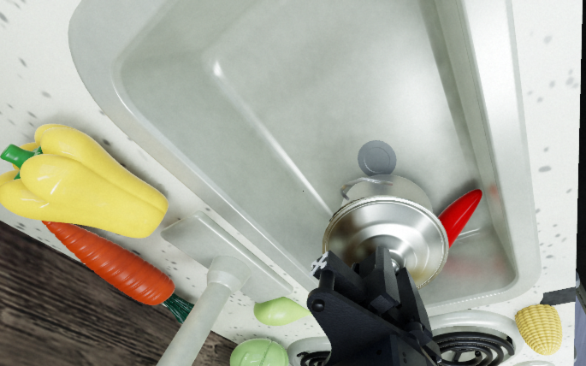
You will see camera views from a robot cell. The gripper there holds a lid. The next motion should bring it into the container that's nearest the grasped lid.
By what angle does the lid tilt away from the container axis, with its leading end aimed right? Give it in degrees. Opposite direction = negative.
-3.0
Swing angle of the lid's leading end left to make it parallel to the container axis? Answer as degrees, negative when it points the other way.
-3.0
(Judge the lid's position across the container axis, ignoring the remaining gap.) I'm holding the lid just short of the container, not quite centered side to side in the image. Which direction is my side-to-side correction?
Leftward.
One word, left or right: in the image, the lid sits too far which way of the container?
right
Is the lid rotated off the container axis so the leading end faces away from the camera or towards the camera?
away
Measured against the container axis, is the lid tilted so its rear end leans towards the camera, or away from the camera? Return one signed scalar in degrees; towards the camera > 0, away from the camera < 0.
7.2
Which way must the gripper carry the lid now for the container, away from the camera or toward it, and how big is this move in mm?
Toward the camera, 27.7 mm.
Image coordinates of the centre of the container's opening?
(367, 213)
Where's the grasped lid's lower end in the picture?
(385, 253)
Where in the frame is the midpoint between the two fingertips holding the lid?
(382, 267)
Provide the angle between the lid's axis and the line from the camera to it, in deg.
38.4°
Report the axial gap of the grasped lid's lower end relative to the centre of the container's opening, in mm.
6.1 mm
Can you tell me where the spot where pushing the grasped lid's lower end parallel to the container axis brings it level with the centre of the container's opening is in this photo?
(385, 247)
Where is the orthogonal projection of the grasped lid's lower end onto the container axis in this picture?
(366, 219)
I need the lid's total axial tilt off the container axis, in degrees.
7.8°
